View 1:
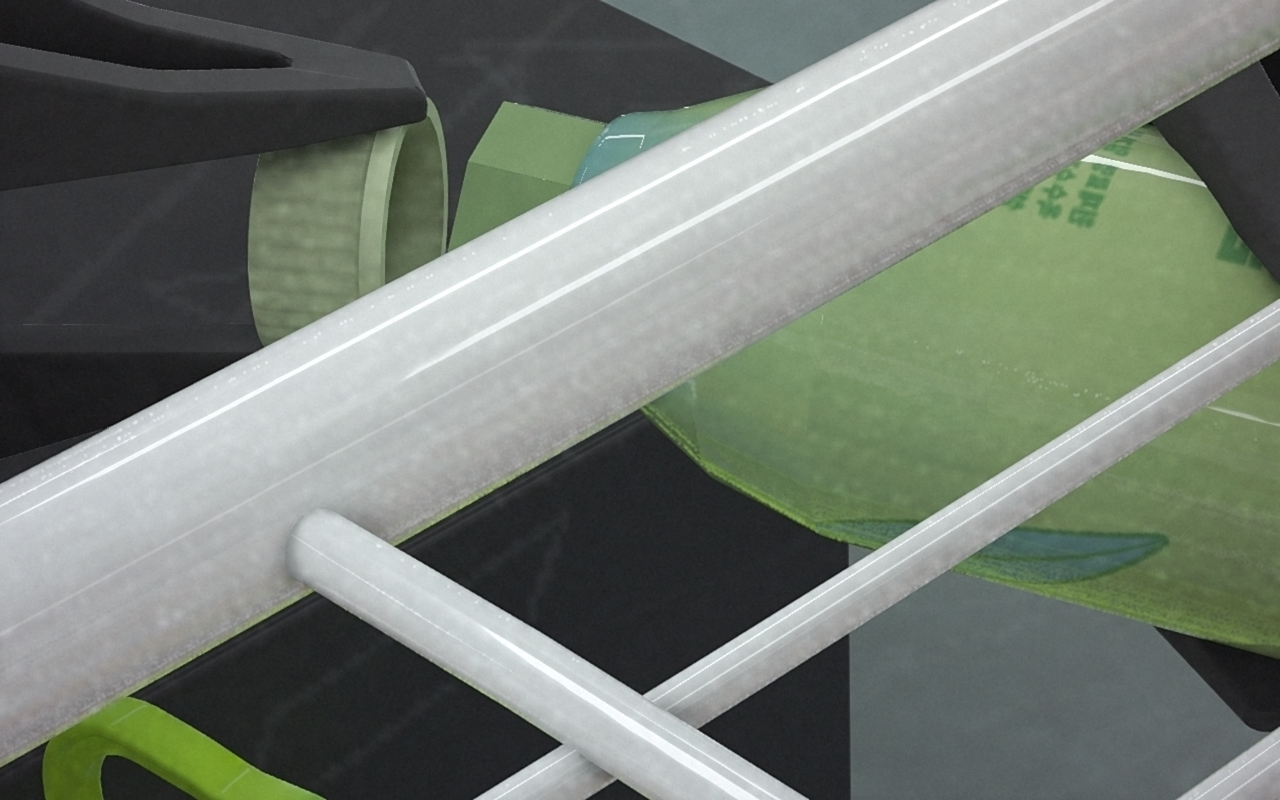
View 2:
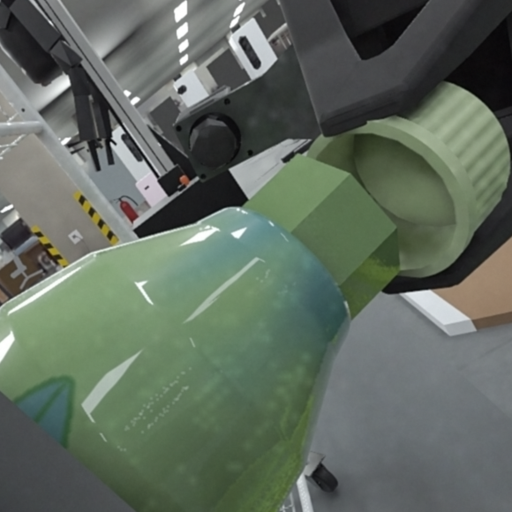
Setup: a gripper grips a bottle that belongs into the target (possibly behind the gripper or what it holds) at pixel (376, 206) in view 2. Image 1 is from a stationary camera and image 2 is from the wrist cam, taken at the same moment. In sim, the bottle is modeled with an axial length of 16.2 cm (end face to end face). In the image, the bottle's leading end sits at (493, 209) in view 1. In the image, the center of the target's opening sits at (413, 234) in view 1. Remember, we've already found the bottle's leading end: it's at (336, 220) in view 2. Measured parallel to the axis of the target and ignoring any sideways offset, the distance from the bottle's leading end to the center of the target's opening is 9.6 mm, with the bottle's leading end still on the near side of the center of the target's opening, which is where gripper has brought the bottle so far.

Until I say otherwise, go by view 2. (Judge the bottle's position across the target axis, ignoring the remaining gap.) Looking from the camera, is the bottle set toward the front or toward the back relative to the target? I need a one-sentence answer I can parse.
It is set toward the front.
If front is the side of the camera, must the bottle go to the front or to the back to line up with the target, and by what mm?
To the back, 2 mm.
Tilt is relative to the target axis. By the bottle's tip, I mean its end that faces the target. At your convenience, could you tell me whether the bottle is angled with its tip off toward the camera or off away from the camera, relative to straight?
Toward
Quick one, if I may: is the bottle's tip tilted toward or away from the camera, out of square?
Toward
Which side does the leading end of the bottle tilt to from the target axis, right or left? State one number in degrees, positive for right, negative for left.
1.0
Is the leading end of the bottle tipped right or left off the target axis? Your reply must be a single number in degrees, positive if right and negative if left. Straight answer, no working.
1.0
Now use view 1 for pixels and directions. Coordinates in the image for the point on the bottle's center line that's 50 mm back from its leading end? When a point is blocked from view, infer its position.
(905, 313)
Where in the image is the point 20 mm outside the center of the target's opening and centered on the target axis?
(583, 248)
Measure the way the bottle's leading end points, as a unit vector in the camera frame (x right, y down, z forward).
[-0.93, -0.24, 0.29]
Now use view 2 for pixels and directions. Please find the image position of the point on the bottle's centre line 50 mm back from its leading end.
(122, 433)
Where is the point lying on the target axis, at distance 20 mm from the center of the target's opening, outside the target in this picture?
(309, 277)
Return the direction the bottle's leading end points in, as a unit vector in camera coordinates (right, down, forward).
[0.71, -0.70, 0.11]
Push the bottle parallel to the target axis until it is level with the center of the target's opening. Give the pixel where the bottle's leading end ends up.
(368, 187)
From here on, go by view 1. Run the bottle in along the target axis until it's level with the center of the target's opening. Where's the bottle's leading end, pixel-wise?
(412, 203)
